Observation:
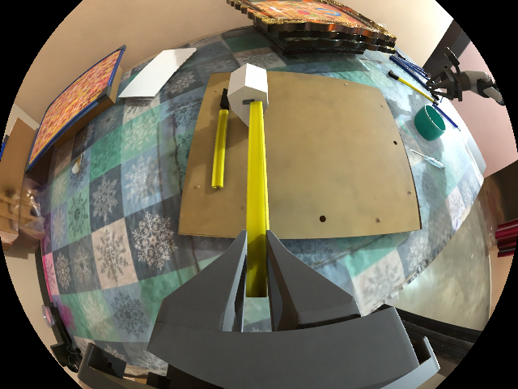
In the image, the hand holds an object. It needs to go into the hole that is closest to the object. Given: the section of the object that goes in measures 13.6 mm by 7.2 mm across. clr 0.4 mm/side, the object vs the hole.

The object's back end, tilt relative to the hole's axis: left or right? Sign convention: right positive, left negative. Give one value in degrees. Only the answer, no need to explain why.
0
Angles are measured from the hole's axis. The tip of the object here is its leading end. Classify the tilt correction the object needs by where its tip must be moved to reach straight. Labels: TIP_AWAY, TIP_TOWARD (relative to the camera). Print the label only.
TIP_TOWARD
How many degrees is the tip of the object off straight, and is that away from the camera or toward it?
10°, away from the camera
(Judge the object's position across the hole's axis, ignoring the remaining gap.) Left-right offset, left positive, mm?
-9 mm
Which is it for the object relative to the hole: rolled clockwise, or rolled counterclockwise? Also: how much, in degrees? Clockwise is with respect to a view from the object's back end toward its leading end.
Unclear from this view: probably between 21° clockwise and 7° counterclockwise. I'd look again from closer, or from another side.
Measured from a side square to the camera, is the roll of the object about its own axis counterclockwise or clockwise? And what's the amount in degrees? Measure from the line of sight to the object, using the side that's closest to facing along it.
Hard to tell from this view: somewhere between 16° clockwise and 12° counterclockwise. A closer look or another angle would help.
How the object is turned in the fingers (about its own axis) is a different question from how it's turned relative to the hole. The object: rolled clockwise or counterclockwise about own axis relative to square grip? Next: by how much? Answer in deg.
Unclear from this view: somewhere between 3° clockwise and 24° counterclockwise. A closer look or another angle would help.
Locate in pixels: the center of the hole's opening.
(248, 101)
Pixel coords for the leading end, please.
(256, 103)
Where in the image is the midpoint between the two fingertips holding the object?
(256, 237)
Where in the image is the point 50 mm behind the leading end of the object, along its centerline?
(256, 135)
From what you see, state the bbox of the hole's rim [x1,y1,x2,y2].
[241, 99, 254, 104]
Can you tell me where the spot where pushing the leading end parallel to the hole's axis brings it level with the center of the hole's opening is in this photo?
(256, 102)
